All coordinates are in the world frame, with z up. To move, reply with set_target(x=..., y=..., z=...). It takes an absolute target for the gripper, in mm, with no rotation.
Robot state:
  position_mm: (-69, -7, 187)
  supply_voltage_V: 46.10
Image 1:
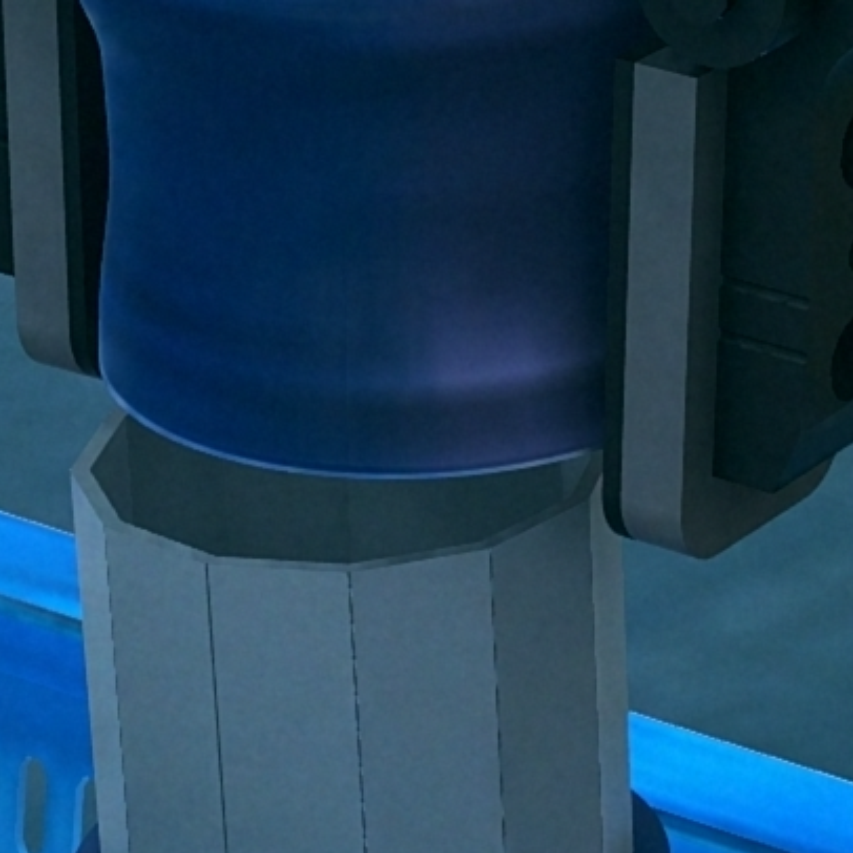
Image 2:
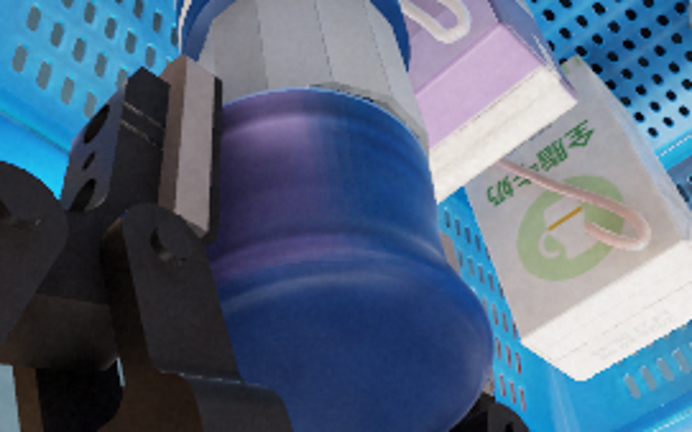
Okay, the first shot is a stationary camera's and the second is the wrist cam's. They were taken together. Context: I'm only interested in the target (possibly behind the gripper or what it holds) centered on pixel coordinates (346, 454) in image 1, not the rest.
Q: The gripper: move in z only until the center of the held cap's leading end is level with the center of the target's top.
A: set_target(x=-69, y=-7, z=177)

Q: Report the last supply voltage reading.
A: 46.10 V

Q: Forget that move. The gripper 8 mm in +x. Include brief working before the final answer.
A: Now at (-69, -7, 187)
Move by (8, 0, 0)
x: -69 + 8 = -61
y: -7 + 0 = -7
z: 187 + 0 = 187
Final answer: set_target(x=-61, y=-7, z=187)
